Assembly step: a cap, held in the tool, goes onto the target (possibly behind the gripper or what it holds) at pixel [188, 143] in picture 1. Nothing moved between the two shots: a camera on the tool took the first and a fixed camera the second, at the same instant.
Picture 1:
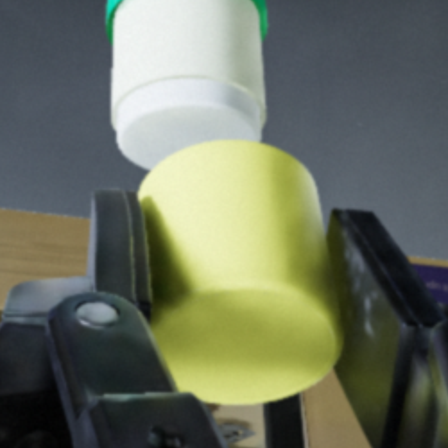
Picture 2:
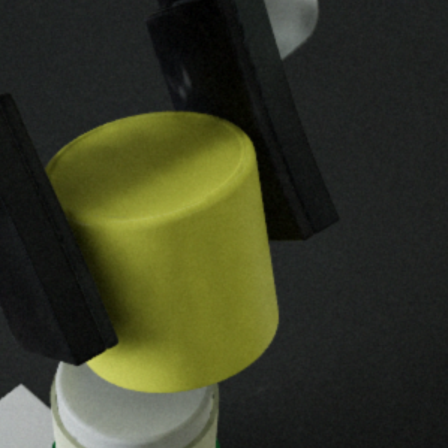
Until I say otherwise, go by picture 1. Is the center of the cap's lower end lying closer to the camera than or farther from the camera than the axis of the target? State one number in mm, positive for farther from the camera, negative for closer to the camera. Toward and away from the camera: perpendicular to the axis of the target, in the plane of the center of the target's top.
3.5

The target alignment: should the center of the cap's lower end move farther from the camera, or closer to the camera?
closer

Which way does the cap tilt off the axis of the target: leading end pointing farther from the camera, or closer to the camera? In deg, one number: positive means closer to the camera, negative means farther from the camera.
-16

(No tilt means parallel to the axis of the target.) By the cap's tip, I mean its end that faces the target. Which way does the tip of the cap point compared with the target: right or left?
Left

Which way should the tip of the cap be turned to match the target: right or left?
Right
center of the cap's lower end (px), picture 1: (226, 204)
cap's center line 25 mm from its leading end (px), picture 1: (239, 327)
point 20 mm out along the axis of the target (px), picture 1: (190, 250)
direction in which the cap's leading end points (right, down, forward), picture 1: [0.03, -0.62, 0.78]
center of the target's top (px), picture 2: (134, 375)
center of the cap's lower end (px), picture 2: (178, 325)
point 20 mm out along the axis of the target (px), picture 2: (132, 293)
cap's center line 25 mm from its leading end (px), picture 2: (149, 186)
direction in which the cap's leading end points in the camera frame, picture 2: [0.19, 0.80, 0.57]
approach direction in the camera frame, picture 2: [0.03, 0.67, 0.74]
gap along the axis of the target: 10.1 mm
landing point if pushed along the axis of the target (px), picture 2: (176, 365)
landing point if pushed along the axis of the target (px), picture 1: (224, 152)
